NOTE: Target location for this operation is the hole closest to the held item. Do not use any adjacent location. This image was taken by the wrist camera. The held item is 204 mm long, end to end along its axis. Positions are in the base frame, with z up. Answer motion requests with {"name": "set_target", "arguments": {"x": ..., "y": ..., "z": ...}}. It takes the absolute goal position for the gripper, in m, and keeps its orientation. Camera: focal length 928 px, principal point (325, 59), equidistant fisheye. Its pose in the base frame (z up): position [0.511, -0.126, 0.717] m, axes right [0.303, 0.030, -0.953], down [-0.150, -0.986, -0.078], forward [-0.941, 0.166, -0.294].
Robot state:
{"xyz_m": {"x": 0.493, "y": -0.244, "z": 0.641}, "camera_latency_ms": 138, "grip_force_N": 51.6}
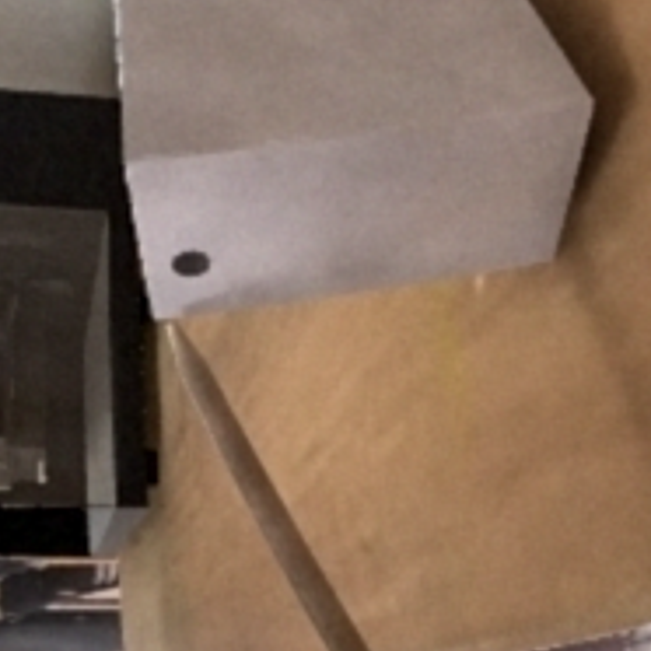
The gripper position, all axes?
{"x": 0.493, "y": -0.244, "z": 0.641}
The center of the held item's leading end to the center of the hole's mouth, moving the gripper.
{"name": "set_target", "arguments": {"x": 0.499, "y": -0.235, "z": 0.640}}
